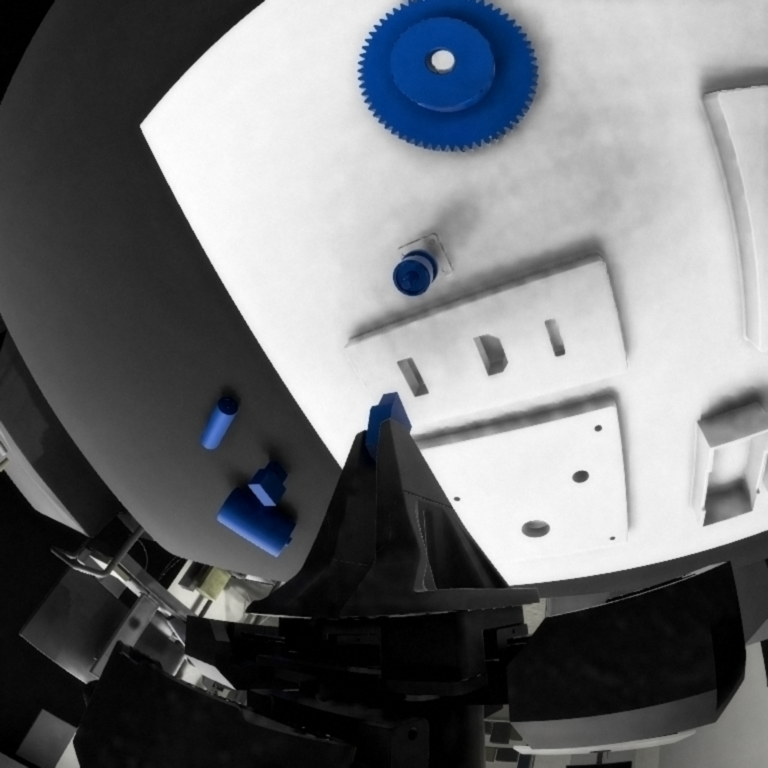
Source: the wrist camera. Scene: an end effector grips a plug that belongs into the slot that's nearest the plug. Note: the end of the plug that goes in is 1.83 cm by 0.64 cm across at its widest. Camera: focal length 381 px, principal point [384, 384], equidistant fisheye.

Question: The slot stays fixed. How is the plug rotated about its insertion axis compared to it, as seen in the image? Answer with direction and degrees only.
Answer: clockwise 6 degrees
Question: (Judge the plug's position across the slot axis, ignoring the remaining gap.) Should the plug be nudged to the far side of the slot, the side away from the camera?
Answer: No
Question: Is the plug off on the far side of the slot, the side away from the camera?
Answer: Yes
